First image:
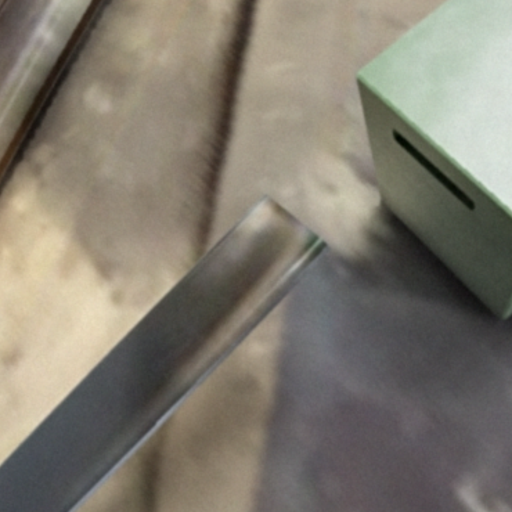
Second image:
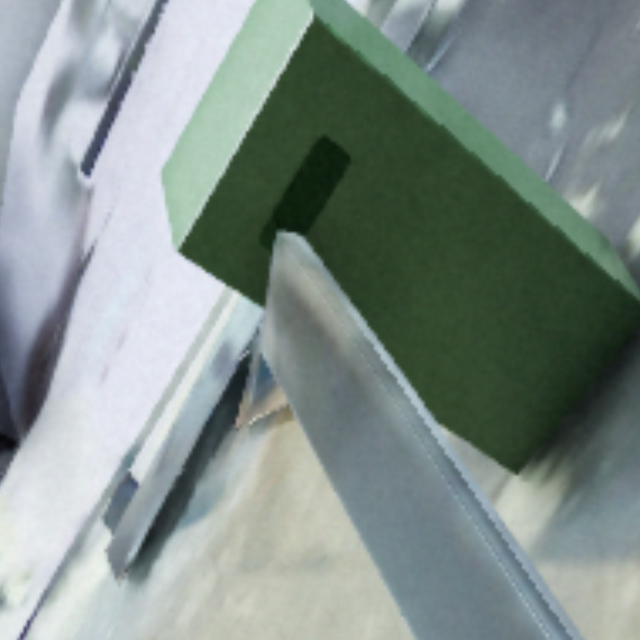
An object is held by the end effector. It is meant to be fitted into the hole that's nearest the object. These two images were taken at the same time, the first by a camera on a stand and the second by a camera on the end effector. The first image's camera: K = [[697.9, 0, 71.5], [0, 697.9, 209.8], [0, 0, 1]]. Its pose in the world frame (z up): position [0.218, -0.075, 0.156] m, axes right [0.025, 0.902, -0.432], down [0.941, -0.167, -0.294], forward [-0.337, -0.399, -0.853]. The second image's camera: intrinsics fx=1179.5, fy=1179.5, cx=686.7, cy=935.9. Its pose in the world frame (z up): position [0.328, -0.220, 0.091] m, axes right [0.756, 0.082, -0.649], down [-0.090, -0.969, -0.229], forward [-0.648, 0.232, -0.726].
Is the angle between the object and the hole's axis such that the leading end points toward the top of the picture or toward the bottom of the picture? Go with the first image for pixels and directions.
up

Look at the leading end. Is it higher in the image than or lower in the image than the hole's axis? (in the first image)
higher

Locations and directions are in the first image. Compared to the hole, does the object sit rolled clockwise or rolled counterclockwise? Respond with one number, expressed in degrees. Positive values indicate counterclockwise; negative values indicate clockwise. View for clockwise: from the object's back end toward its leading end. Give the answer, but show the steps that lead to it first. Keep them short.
Across its leading end, its midline runs from [268, 197] to [327, 245]
Matched to the hole, that would run from [263, 190] to [333, 250]
So it's rolled about 20° counterclockwise
=> +20
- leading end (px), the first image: [296, 219]
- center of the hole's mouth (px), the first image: [431, 168]
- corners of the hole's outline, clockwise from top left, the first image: [391, 126], [475, 202], [473, 213], [393, 138]
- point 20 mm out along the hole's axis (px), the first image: [342, 236]
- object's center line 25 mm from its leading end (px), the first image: [205, 312]
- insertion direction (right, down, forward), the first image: [0.76, -0.63, -0.17]
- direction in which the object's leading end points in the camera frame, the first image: [0.67, -0.73, -0.15]
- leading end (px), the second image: [281, 296]
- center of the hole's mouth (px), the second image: [304, 200]
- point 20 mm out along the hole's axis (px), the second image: [323, 259]
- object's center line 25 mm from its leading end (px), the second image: [327, 371]
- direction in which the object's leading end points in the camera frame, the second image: [-0.44, -0.71, 0.54]
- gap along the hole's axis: 24.5 mm
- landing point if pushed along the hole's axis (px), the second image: [261, 220]
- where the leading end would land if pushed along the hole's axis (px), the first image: [404, 136]

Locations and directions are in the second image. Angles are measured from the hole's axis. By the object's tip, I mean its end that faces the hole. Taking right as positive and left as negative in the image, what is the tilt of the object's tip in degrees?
-8°

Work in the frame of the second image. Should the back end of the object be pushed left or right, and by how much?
Left, 8°
